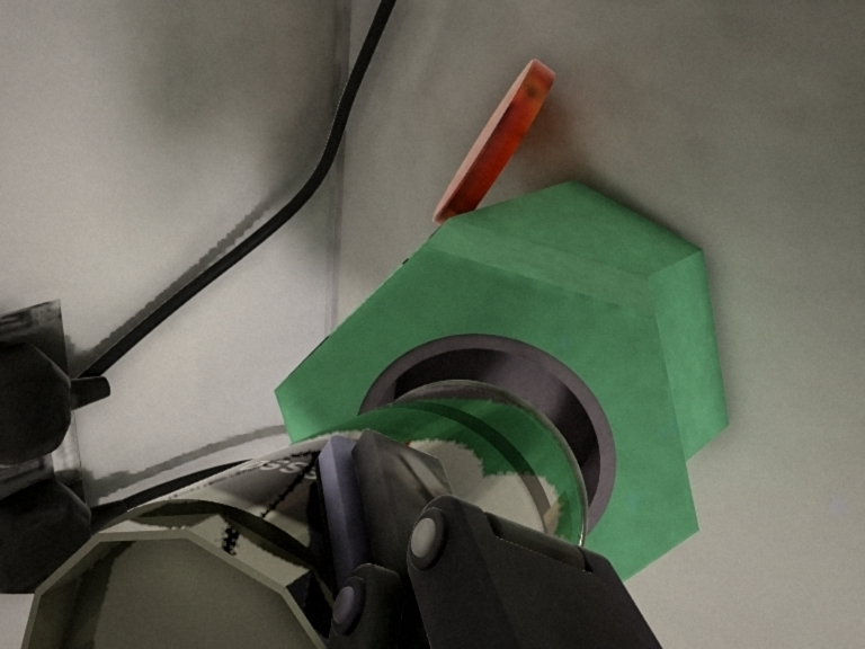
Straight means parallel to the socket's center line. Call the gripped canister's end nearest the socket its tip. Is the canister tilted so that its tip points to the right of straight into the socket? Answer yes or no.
yes

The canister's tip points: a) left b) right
b

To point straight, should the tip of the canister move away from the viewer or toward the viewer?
toward
